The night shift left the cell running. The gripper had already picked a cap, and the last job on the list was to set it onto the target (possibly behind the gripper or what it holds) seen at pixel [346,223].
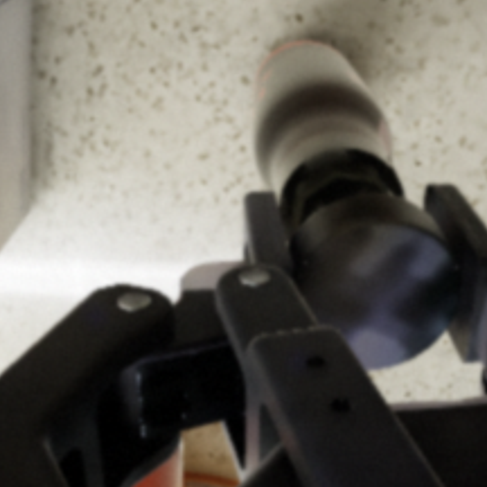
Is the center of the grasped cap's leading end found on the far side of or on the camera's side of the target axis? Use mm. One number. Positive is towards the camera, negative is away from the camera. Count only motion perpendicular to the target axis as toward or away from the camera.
6.1

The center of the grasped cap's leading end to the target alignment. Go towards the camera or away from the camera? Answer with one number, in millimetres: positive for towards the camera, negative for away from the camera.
-6.1

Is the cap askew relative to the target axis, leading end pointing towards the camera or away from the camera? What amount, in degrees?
towards, 9 deg

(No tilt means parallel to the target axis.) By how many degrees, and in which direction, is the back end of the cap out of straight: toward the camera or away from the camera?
9°, away from the camera
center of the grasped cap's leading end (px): (364, 267)
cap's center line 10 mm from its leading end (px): (374, 295)
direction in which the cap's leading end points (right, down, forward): [-0.03, -0.40, 0.91]
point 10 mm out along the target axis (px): (351, 239)
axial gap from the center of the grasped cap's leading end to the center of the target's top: 39.8 mm
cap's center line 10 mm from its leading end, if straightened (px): (371, 289)
